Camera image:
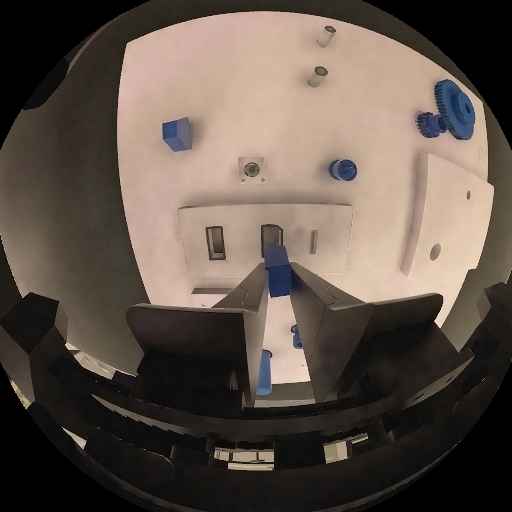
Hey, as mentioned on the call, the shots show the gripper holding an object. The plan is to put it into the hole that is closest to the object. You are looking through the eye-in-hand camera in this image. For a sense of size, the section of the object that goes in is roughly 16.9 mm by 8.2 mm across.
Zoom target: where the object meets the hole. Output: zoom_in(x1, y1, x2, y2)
zoom_in(220, 220, 320, 320)
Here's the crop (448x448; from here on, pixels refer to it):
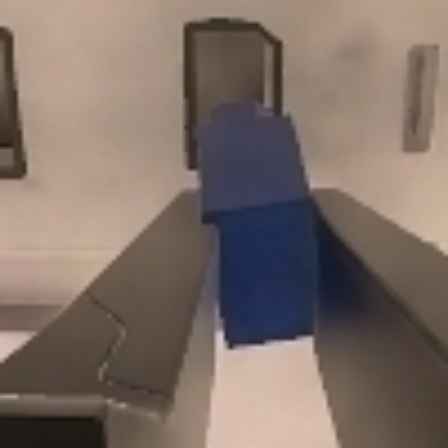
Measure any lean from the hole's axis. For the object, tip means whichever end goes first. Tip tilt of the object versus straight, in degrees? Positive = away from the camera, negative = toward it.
-9°
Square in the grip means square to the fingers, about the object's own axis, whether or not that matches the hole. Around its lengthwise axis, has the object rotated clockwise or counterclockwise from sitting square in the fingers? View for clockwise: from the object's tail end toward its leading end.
counterclockwise
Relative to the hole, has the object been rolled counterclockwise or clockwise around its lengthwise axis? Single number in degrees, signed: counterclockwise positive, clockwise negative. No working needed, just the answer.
9
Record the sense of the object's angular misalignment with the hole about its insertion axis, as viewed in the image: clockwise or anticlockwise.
anticlockwise
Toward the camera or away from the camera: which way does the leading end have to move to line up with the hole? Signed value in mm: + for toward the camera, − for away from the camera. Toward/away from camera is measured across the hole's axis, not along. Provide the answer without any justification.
6.0
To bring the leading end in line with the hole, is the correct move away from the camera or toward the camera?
toward
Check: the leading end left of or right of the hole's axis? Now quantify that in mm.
right, 0.5 mm
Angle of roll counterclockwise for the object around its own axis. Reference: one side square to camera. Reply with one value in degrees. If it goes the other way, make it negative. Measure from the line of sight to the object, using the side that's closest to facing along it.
-1
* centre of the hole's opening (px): (233, 96)
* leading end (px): (248, 154)
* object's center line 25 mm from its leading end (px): (266, 271)
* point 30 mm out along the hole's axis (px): (250, 189)
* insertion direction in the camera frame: [0.02, -0.41, 0.91]
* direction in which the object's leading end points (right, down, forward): [0.00, -0.55, 0.84]
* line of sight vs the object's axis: 33°
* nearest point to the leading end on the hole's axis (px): (237, 115)
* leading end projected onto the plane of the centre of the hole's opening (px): (244, 134)
